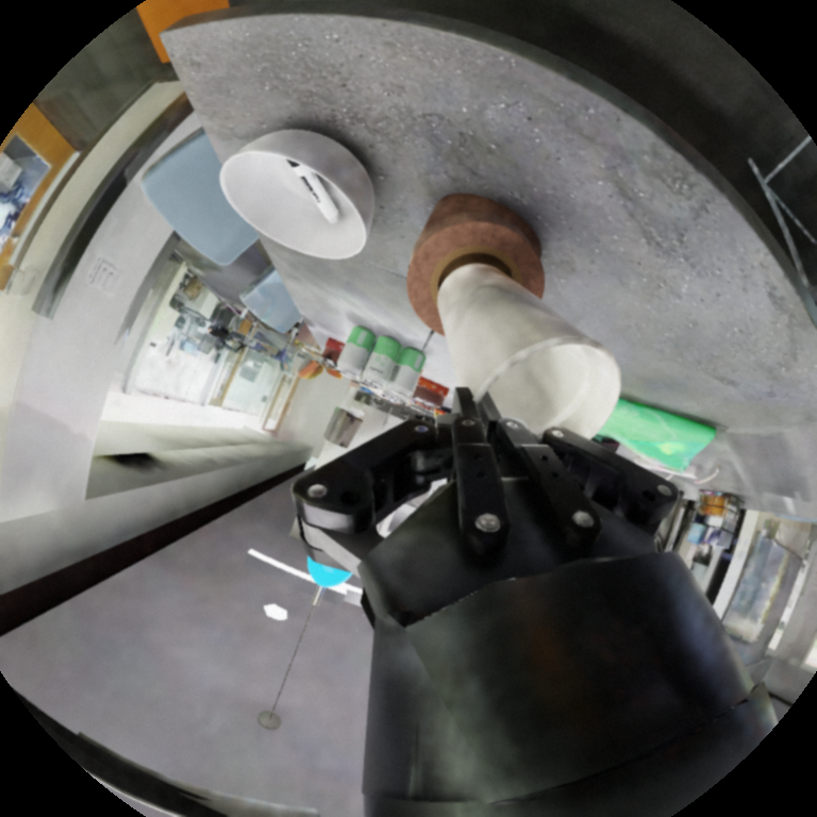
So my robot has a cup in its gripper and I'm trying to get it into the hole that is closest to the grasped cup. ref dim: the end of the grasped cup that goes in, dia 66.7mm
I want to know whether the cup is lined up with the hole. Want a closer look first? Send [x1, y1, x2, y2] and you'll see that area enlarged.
[290, 180, 640, 530]
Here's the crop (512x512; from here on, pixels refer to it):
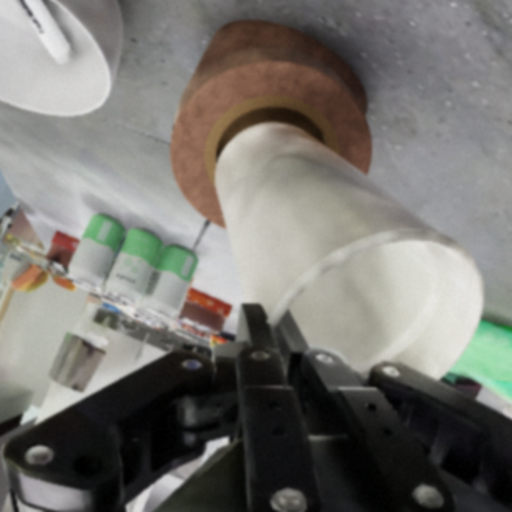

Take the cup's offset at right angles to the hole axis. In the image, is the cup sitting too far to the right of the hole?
No

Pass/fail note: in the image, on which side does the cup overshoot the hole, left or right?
Left

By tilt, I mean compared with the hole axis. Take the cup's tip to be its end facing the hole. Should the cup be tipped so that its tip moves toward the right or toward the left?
Its tip should move toward the right.

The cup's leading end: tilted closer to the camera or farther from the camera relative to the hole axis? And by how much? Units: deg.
farther, 4 degrees

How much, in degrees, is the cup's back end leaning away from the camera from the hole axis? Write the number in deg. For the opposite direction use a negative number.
-4

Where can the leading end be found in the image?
(268, 173)

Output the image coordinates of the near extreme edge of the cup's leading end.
(258, 123)

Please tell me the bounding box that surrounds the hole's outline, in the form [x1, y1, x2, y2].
[216, 106, 328, 204]

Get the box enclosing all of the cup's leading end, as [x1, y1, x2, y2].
[214, 121, 320, 221]

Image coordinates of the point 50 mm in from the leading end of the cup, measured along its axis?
(296, 212)

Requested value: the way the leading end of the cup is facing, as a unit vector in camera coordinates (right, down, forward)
[-0.12, -0.66, 0.74]

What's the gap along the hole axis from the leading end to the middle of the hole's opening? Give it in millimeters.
17.9 mm

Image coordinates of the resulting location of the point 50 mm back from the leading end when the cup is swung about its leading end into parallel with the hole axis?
(276, 222)

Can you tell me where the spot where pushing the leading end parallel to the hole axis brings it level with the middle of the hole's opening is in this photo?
(266, 158)
